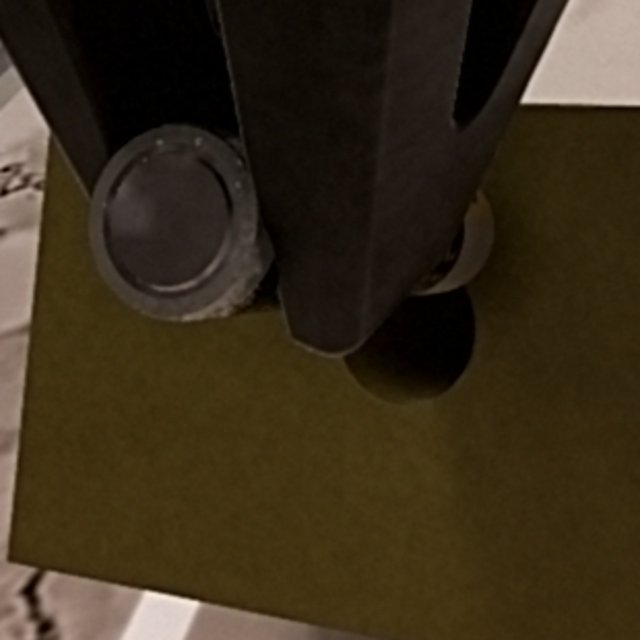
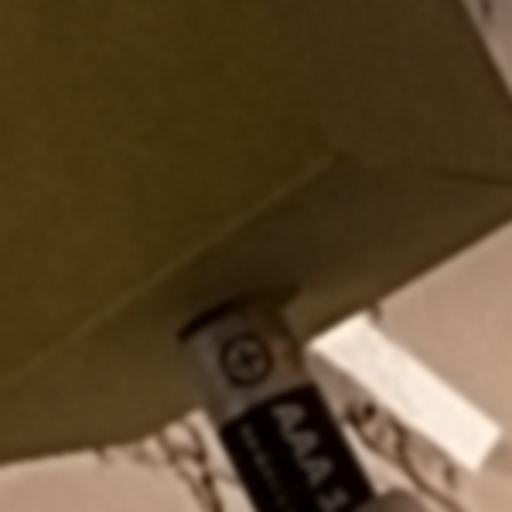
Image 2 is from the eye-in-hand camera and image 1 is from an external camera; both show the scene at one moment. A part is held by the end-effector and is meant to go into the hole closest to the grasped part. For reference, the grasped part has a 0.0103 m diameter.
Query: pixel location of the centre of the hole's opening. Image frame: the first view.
(404, 326)

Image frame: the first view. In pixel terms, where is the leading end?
(440, 230)

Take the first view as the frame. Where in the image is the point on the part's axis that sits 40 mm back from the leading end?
(192, 221)

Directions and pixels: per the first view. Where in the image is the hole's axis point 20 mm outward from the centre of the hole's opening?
(283, 345)

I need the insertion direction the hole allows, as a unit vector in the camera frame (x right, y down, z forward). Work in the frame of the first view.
[0.36, 0.12, 0.92]

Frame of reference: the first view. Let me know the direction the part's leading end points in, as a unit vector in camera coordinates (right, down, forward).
[0.28, 0.13, 0.95]

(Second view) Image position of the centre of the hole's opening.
(239, 314)

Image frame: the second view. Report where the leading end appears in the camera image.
(223, 322)

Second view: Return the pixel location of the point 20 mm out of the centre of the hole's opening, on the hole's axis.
(322, 503)

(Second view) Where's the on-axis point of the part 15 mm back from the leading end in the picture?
(299, 471)

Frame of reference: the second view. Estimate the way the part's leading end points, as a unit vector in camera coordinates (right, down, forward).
[-0.48, -0.82, 0.32]

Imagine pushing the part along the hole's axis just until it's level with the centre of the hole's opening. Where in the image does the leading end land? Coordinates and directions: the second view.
(213, 297)

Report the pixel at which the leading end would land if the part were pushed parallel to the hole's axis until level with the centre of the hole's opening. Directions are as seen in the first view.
(451, 230)

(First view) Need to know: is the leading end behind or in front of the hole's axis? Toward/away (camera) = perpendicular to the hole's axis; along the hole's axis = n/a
In front

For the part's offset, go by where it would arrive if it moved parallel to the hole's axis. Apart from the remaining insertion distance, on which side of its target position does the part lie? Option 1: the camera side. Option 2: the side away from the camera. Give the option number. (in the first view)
1

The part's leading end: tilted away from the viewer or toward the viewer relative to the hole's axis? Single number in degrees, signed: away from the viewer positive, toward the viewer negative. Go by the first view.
+5

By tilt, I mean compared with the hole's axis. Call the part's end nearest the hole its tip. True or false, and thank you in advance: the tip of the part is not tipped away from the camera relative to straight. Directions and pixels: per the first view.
False

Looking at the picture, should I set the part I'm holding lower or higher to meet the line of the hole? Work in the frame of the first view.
lower
